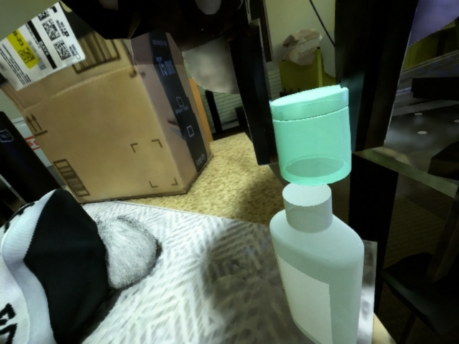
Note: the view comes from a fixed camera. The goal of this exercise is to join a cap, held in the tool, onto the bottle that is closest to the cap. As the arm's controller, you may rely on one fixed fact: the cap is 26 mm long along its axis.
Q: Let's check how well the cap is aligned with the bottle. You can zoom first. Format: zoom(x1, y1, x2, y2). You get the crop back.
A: zoom(200, 60, 410, 270)
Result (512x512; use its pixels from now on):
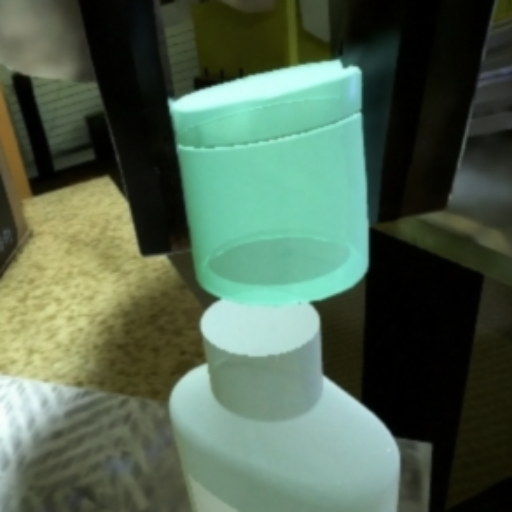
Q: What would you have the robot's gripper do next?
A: Swing the cap's back end 3° to the near side, pivoting on its bottom. Shift the cap 3 mm left and 1 mm to the far side. Then guide it straight on.
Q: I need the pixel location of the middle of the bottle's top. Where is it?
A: [257, 320]
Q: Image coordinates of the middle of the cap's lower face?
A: [276, 267]
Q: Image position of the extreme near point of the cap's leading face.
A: [281, 307]
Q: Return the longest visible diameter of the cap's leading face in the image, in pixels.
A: 171 px
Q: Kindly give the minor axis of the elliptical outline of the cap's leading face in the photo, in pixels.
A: 70 px
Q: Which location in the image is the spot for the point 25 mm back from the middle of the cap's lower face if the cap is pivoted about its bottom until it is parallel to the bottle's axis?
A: [261, 88]
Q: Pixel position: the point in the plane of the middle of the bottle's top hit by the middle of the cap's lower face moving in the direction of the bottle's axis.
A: [280, 322]
